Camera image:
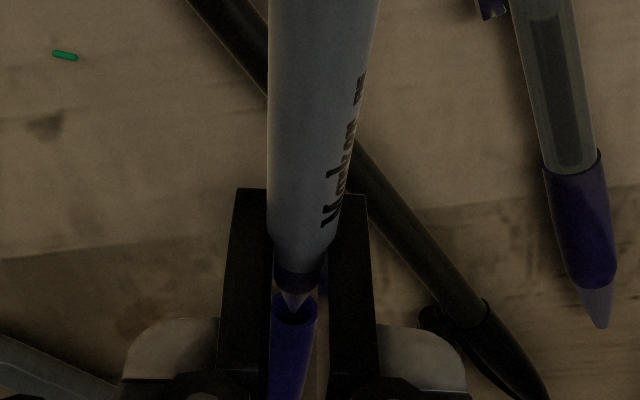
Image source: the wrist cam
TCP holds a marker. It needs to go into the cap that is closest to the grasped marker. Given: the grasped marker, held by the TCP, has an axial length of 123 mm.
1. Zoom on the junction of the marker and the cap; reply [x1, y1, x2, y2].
[140, 100, 440, 400]
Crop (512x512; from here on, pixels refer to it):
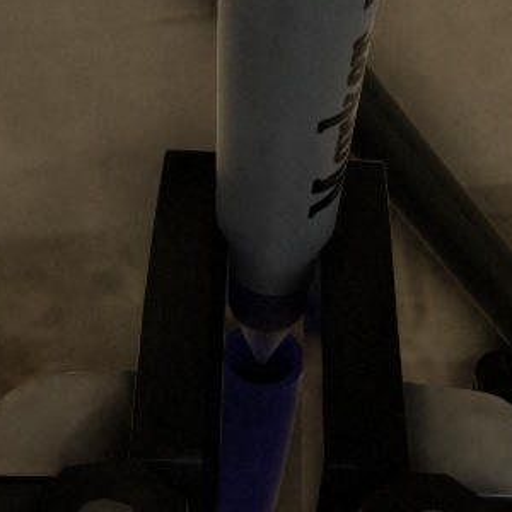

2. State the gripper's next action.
Tilt the marker's tail end 17° to the far side, pivoting on its leading end. Shift the marker 9.7 mm to the far side. Then slide it straight in.

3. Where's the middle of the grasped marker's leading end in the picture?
(261, 360)

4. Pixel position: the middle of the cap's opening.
(261, 356)

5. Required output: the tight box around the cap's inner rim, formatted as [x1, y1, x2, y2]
[226, 330, 295, 385]

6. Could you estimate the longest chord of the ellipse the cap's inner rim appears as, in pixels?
69

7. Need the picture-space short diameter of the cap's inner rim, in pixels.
55

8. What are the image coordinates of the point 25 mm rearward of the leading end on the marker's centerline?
(270, 274)

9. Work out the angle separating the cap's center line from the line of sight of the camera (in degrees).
38

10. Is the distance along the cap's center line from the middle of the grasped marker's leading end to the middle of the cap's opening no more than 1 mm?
No

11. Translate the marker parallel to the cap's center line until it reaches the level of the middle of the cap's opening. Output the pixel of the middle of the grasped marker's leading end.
(254, 416)
